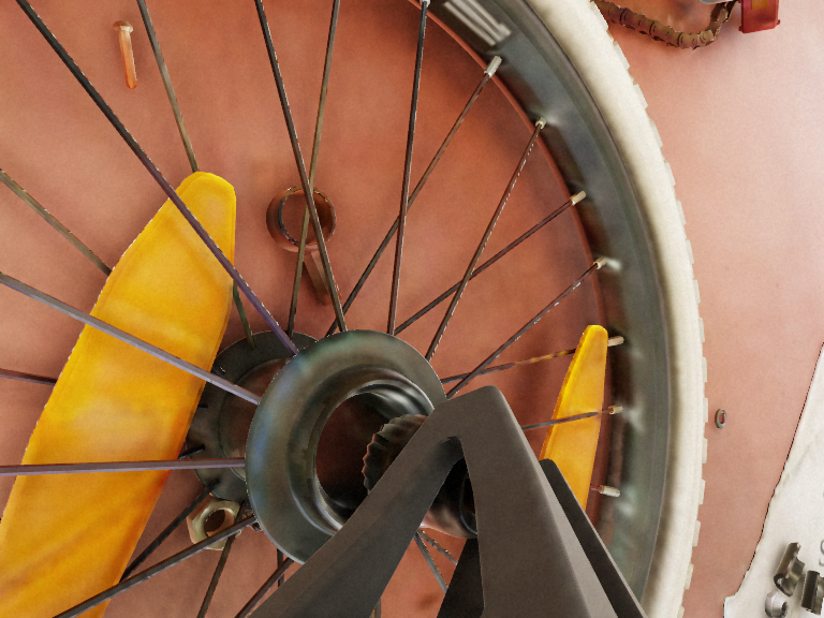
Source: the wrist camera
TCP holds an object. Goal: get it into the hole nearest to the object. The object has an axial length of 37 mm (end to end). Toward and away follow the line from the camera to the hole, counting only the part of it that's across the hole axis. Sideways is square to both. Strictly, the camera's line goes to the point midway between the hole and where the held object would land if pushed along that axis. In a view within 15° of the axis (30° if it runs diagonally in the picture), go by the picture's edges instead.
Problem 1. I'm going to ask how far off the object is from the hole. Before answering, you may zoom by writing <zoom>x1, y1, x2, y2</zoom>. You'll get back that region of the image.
<zoom>270, 318, 570, 618</zoom>
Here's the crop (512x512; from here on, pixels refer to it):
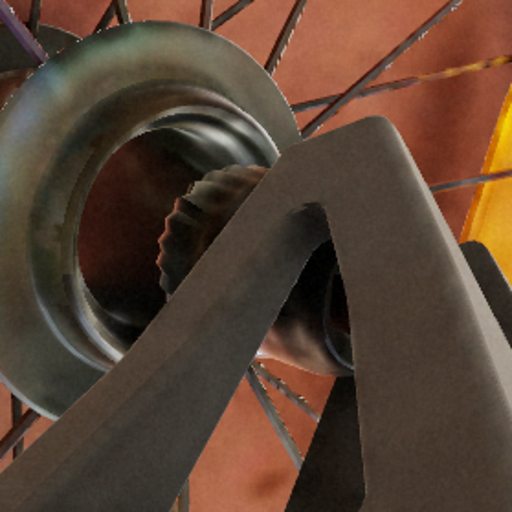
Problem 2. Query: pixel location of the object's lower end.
[222, 248]
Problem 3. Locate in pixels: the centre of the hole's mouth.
[189, 234]
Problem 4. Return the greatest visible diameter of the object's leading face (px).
169 px
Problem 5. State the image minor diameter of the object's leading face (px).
131 px
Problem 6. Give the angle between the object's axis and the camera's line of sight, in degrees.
37°
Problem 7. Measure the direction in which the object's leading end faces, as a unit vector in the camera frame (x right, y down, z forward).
[-0.59, 0.03, 0.80]
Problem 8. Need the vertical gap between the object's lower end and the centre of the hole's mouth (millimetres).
2.9 mm
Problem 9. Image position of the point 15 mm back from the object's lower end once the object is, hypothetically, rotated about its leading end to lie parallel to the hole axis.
[290, 271]
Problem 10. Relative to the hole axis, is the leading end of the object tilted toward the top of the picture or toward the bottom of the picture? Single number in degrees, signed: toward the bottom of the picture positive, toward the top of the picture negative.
1
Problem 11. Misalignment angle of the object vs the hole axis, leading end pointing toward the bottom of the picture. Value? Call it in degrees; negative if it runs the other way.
1
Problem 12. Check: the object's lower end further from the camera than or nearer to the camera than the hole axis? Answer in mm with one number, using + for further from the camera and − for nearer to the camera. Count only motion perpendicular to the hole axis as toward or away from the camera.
4.0
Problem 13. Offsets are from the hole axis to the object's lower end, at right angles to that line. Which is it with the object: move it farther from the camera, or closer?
Move it closer to the camera, 4.0 mm.
